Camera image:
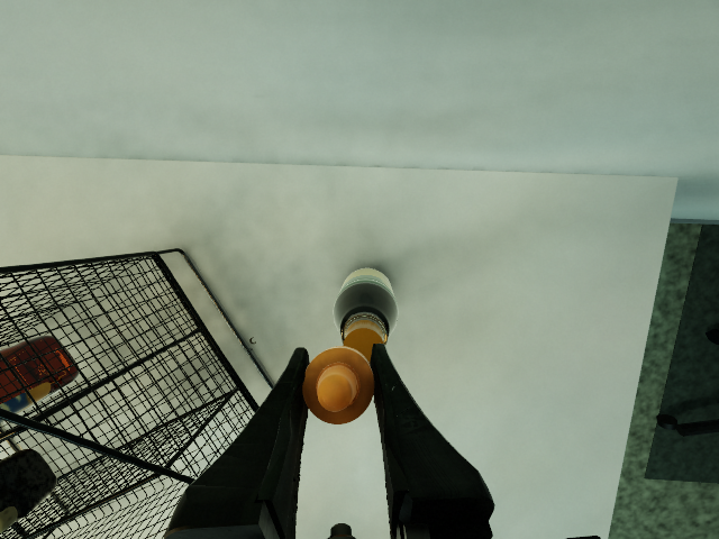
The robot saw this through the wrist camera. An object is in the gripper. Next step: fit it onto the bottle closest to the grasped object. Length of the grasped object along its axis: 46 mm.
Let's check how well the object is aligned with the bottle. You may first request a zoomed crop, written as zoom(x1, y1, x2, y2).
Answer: zoom(250, 239, 550, 539)
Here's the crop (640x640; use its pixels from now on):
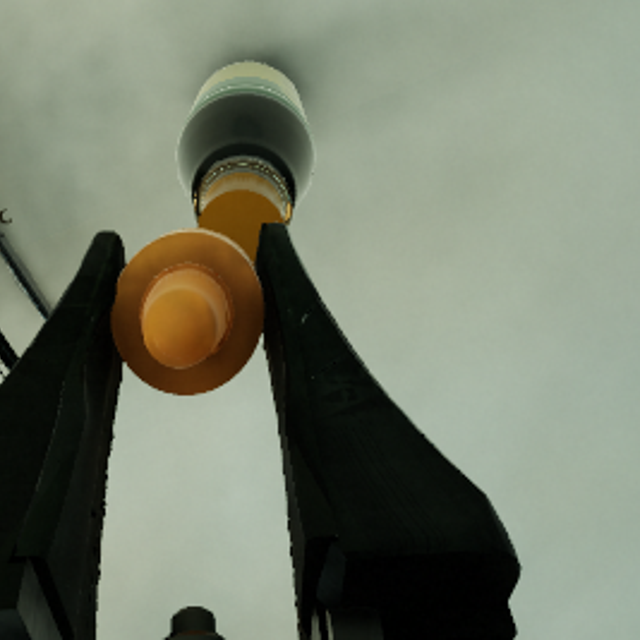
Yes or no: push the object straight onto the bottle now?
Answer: No. Tilt the object's rear end 25° further from the camera, pivoting on its leading end. Move the object 10.1 mm to the right. Then slide it straight on.
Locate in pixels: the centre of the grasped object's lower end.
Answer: (191, 301)
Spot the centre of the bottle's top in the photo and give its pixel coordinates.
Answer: (240, 231)
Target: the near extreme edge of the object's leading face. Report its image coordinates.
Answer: (201, 228)
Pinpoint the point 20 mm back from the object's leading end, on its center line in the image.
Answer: (187, 312)
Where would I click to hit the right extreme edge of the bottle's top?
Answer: (285, 237)
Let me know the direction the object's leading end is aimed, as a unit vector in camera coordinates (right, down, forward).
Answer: [-0.03, 0.27, 0.96]
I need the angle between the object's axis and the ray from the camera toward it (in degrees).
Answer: 6
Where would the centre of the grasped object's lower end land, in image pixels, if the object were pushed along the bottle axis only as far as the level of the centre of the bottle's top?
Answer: (206, 224)
